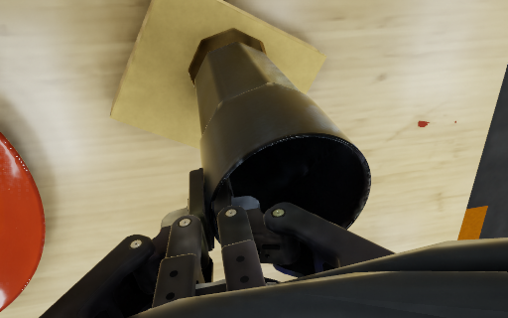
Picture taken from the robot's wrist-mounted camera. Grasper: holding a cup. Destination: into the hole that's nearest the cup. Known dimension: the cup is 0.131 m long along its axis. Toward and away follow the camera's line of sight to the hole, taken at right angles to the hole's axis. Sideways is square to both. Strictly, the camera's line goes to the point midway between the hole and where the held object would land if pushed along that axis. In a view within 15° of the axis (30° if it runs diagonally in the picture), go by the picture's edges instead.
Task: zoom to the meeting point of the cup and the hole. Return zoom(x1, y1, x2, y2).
zoom(80, 0, 360, 280)
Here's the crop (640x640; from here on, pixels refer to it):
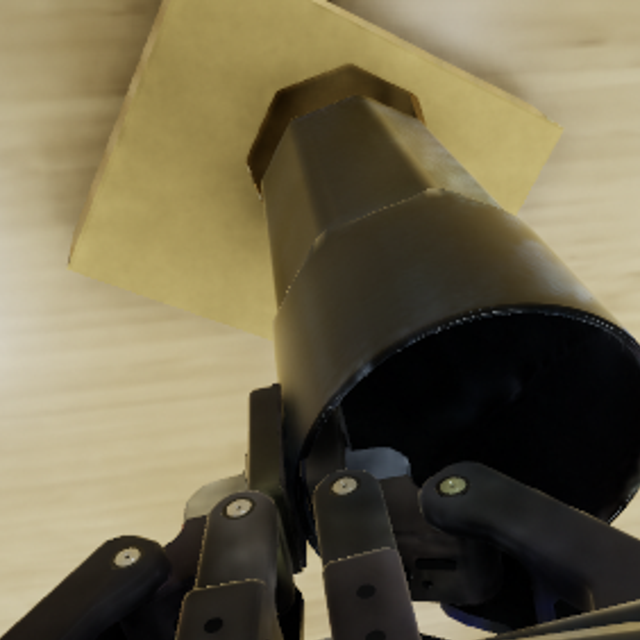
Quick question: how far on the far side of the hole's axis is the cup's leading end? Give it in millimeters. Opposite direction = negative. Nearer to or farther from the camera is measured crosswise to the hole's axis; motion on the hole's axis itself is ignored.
3.9
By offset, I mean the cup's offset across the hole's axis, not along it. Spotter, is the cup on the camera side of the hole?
No
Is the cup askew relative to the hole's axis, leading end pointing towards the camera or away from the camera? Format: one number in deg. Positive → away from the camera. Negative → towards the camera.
-8
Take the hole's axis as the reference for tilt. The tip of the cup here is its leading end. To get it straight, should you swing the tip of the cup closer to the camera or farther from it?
farther
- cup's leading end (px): x=350, y=179
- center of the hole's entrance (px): x=344, y=163
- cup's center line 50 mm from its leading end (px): x=389, y=262
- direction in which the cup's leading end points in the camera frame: [-0.24, -0.58, 0.78]
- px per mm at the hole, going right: 3.3
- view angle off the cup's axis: 28°
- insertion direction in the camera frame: [-0.22, -0.47, 0.86]
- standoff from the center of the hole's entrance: 4.3 mm
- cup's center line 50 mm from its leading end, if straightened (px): x=385, y=238
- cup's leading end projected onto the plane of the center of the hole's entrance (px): x=348, y=175
